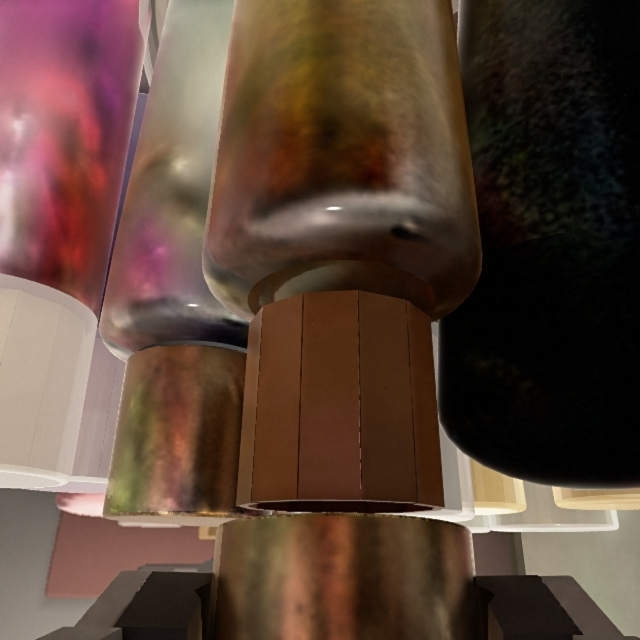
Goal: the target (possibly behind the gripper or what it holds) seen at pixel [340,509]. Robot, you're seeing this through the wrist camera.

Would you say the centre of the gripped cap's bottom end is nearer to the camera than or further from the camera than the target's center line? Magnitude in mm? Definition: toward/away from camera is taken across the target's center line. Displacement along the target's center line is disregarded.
Unclear from this view: somewhere between 6.0 mm nearer and 5.0 mm further. A closer look or another angle would help.

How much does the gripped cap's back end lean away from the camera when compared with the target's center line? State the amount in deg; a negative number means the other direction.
-5.3
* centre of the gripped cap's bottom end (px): (342, 531)
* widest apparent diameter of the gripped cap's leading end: 254 px
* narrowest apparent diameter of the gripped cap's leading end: 33 px
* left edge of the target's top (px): (238, 508)
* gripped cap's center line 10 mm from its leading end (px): (343, 602)
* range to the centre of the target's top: 9.3 cm
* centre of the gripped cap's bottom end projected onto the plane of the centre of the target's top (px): (342, 508)
